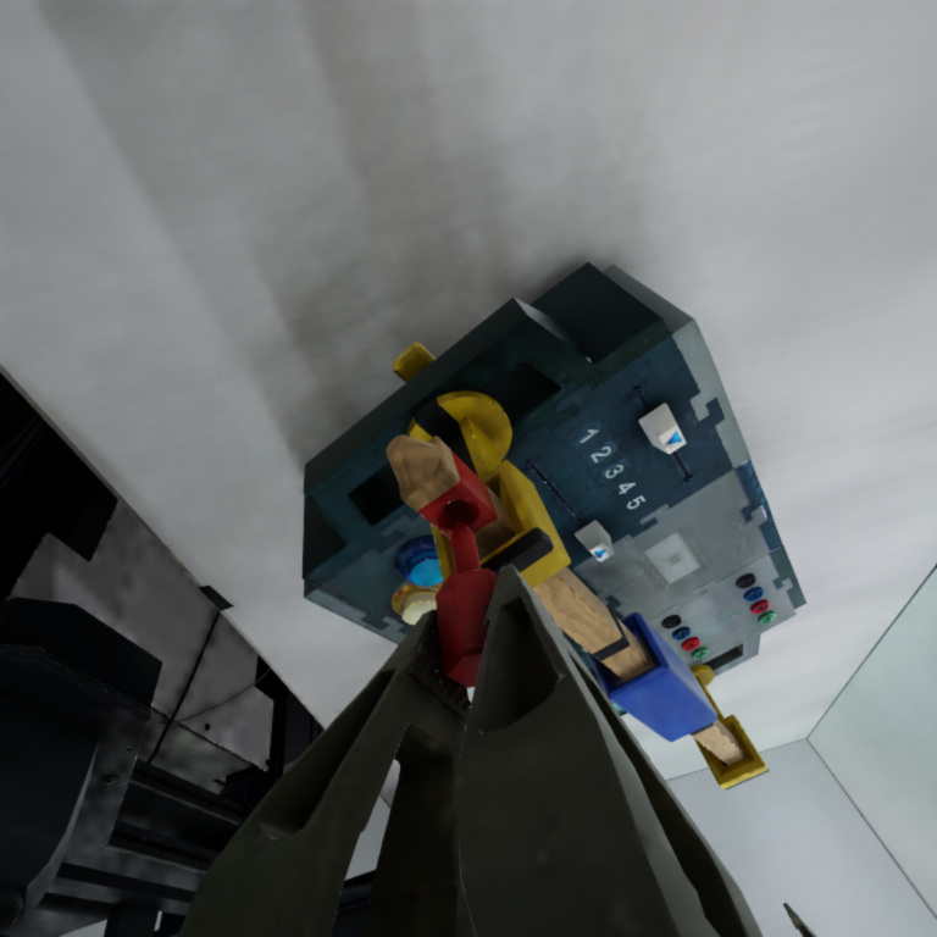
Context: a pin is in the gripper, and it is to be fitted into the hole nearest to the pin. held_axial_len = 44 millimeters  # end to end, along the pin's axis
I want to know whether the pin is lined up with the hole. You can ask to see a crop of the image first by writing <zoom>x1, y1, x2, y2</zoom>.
<zoom>350, 450, 510, 610</zoom>
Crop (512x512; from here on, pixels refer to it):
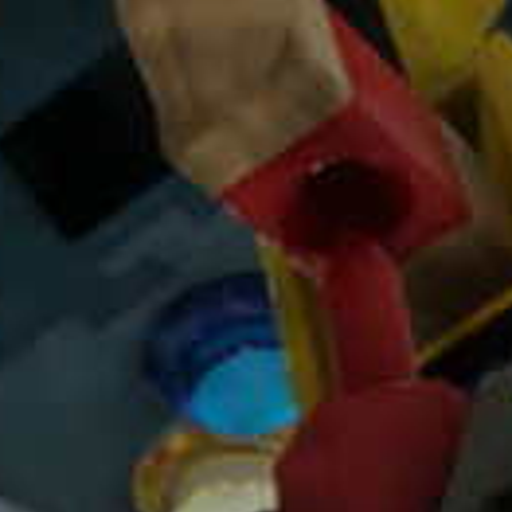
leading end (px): [353, 241]
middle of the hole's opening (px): [346, 208]
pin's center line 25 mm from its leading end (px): [393, 474]
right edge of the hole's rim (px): [406, 190]
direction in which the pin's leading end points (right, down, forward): [-0.14, -0.65, 0.74]
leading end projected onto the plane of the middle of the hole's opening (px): [348, 224]
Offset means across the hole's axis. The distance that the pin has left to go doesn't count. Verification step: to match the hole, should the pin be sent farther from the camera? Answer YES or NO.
NO
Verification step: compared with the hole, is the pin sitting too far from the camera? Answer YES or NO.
YES
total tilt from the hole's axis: 4.9°
